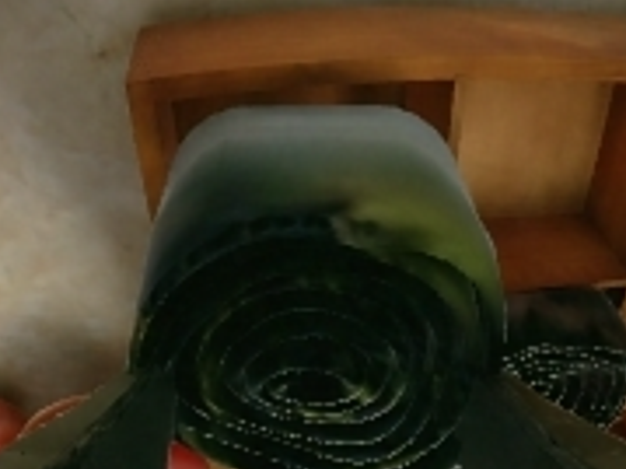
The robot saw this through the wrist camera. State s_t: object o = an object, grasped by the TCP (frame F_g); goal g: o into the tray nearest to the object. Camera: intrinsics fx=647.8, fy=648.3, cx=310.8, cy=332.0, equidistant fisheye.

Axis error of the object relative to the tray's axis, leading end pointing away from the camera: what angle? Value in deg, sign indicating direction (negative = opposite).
4.0

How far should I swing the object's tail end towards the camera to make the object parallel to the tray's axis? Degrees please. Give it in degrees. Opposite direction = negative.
-4.0

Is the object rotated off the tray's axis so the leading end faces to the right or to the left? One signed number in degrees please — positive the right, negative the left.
8.4

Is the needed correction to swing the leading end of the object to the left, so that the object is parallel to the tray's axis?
yes

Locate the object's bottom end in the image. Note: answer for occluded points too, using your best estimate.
[313, 231]

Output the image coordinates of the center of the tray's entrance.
[311, 213]

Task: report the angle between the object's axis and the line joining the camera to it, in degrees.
33.7 degrees

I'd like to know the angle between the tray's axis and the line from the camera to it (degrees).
35.1 degrees

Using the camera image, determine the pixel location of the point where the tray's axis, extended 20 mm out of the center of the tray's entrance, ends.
[322, 253]

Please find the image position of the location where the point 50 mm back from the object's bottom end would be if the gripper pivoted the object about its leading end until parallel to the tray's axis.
[346, 359]

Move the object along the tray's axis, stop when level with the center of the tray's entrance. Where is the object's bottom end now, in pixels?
[309, 214]
